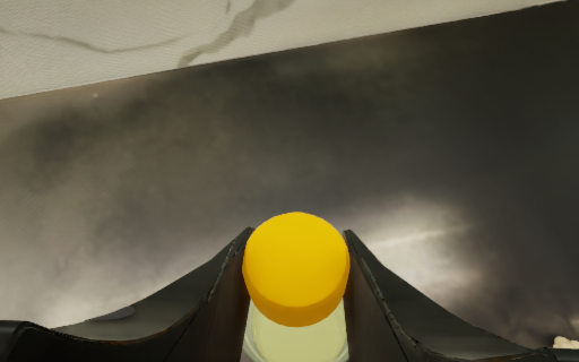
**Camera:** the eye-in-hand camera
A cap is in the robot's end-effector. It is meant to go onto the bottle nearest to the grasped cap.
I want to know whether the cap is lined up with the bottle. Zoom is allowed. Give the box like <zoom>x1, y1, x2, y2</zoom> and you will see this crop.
<zoom>150, 82, 430, 362</zoom>
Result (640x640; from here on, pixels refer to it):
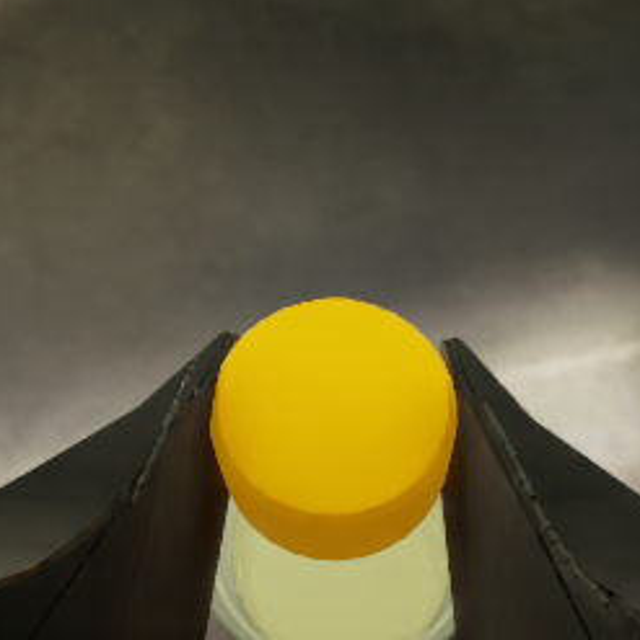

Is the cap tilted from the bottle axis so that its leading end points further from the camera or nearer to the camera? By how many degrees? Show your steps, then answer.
Leading end at (334, 445)
10 mm back along its center line: (333, 417)
If it were straight, that would be at (334, 425)
The difference has a component of 8.2 px further from the camera
At about 7.23 px/mm, that's 8.2 / 7.23 = 1.1 mm
Its back end leans asin(1.1 / 10) = 6° that way, so its leading end points nearer to the camera
Answer: Nearer, 6°

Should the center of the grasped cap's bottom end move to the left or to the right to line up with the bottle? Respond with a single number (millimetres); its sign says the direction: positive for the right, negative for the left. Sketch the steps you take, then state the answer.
Leading end at (334, 445), bottle at (336, 370)
Gap along the axis ≈ 14.3 mm
Pushed straight on, it lands at (335, 469)
Its miss has a component of 3.0 px to the left
Scale that way ≈ 6.14 px/mm
Offset = 3.0 / 6.14 = 0.5 mm
Answer: 0.5

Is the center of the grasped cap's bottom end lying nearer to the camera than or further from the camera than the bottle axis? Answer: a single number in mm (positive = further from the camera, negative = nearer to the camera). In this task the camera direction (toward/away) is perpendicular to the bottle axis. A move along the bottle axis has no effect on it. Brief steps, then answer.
Leading end at (334, 445), bottle at (336, 370)
Gap along the axis ≈ 14.3 mm
Pushed straight on, it lands at (335, 469)
Its miss has a component of 99.4 px nearer to the camera
Scale that way ≈ 5.99 px/mm
Offset = 99.4 / 5.99 = 16.6 mm
Answer: -16.6
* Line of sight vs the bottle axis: 20°
